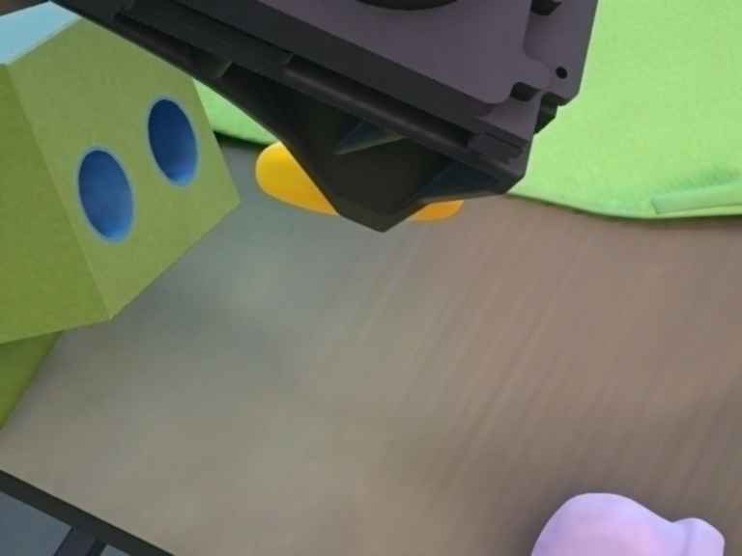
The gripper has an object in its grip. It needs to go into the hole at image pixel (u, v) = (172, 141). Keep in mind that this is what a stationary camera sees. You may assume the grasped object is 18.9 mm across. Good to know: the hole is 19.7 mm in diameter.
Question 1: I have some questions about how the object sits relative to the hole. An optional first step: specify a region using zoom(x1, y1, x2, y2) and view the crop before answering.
zoom(10, 10, 330, 330)
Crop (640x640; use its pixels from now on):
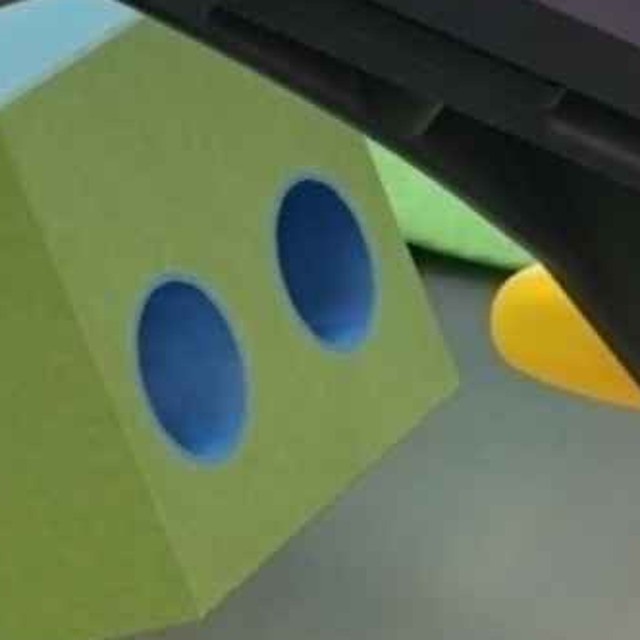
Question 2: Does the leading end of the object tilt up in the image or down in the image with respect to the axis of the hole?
Up
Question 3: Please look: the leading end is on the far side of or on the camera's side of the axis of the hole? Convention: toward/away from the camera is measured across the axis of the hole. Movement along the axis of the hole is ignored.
Far side
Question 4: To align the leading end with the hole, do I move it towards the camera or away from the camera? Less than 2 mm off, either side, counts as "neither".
Towards
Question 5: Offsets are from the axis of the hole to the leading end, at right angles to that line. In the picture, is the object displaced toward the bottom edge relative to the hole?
Yes
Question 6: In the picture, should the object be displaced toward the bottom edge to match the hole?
No
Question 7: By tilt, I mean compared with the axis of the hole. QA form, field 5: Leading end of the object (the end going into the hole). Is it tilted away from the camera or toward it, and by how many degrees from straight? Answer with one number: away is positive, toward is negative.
-5°
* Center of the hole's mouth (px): (325, 262)
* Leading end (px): (496, 317)
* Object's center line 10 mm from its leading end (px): (576, 323)
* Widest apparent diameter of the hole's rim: 169 px
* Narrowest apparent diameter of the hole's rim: 89 px
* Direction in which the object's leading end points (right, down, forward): [-0.93, -0.08, 0.35]
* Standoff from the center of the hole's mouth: 17 mm
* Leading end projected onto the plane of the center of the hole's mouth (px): (372, 348)
